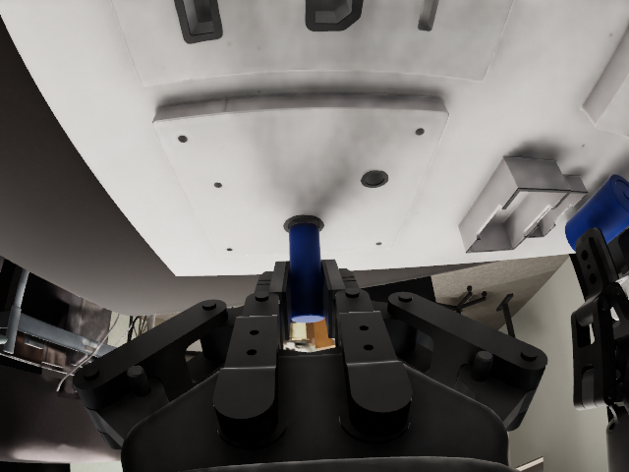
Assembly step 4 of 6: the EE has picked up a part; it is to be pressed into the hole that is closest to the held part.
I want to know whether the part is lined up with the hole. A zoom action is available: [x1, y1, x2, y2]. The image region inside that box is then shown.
[220, 200, 360, 340]
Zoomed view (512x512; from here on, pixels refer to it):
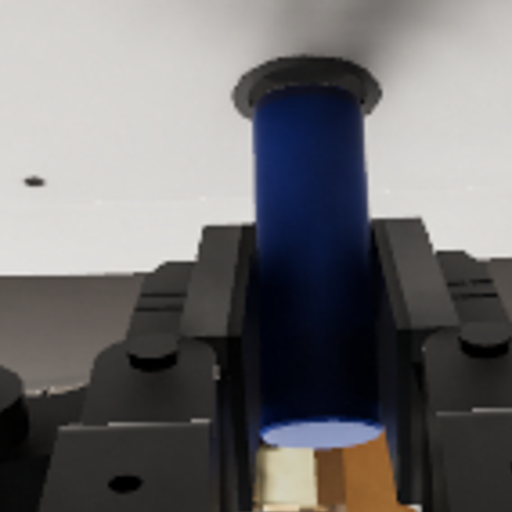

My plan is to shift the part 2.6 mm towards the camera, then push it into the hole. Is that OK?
Yes. It's already straight, so go ahead.

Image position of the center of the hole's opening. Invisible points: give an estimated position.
(307, 97)

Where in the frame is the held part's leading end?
(307, 108)

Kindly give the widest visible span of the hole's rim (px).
119 px

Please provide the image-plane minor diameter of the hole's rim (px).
61 px

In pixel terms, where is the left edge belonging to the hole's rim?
(247, 99)

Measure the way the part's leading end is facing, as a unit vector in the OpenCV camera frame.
[-0.05, -0.88, 0.47]

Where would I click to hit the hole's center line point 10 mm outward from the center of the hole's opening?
(309, 157)

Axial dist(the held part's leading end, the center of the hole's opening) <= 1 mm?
yes

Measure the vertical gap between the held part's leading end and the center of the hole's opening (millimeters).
0.4 mm

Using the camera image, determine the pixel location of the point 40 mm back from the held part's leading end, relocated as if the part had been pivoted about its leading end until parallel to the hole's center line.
(319, 368)

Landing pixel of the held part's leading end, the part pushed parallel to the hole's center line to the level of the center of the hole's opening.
(307, 106)
